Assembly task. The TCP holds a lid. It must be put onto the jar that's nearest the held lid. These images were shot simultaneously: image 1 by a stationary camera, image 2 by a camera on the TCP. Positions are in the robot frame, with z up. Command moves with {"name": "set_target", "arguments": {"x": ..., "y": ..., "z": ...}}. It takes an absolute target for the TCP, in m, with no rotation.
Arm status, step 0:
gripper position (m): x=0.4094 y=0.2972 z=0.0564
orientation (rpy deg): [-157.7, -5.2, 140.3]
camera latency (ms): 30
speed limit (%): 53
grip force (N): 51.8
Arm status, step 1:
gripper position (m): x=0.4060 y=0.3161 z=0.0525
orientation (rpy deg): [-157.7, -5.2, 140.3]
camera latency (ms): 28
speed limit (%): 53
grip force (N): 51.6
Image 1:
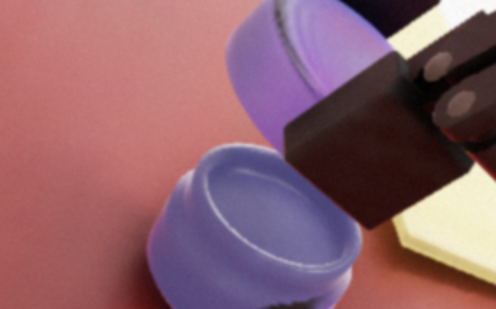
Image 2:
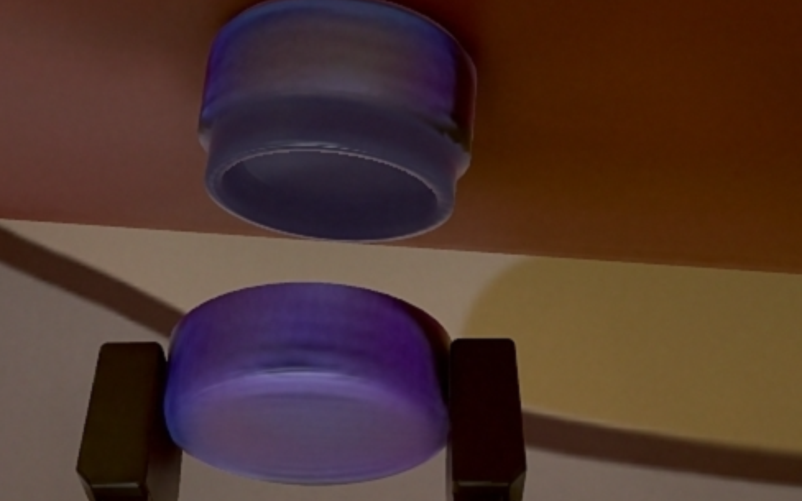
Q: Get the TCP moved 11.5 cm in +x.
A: {"name": "set_target", "arguments": {"x": 0.5210, "y": 0.3161, "z": 0.0525}}

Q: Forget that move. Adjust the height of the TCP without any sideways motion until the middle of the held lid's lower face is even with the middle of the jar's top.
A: {"name": "set_target", "arguments": {"x": 0.4060, "y": 0.3161, "z": 0.0331}}

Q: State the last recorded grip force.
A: 51.6 N

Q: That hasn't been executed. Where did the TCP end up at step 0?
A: x=0.4094 y=0.2972 z=0.0564
